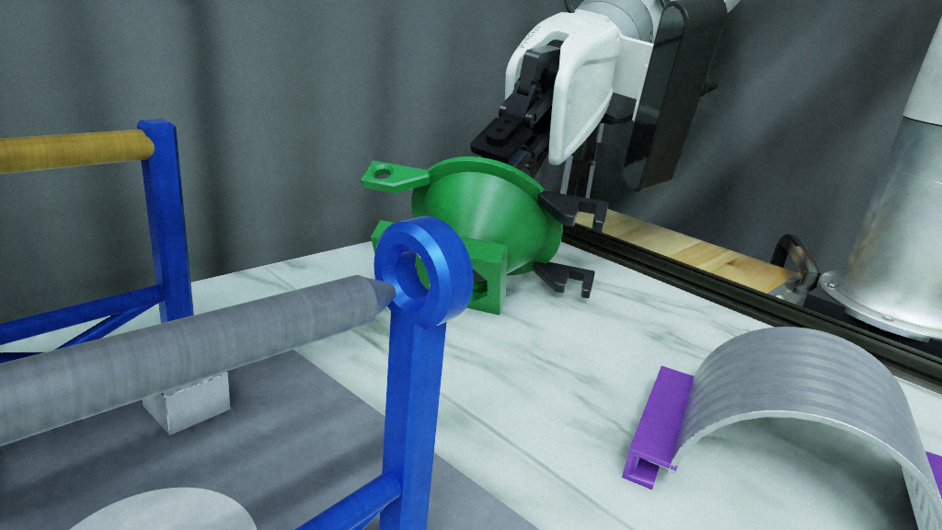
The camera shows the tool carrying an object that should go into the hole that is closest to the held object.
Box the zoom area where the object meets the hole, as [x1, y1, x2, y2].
[230, 190, 470, 430]
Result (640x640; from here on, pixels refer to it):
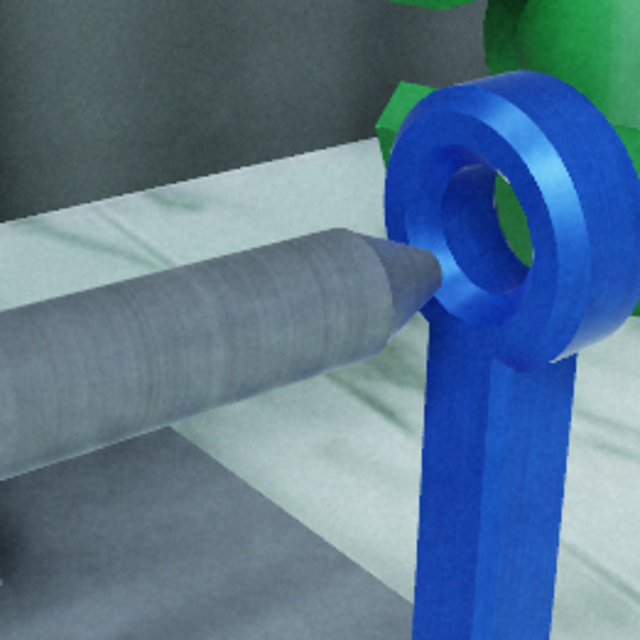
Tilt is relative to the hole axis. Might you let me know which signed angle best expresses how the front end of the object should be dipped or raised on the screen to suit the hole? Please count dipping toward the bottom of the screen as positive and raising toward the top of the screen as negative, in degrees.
-2.5°
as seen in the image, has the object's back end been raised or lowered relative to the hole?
it's been raised.
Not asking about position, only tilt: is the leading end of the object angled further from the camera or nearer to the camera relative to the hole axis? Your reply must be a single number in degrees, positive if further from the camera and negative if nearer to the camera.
0.9
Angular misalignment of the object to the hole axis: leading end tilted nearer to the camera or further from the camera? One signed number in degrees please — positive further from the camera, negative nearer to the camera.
0.9
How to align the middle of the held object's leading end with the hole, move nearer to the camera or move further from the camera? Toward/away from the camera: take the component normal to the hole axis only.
Nearer
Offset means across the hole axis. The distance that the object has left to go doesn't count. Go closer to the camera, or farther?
Closer.
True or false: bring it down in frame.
False
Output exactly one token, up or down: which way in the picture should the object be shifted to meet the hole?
up
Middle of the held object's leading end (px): (429, 270)
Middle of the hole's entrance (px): (466, 236)
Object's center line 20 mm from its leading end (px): (246, 323)
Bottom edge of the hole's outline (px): (495, 320)
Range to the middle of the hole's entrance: 14.7 cm
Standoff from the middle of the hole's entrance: 4.1 mm
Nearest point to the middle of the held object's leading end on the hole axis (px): (433, 247)
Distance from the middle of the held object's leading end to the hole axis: 2.5 mm
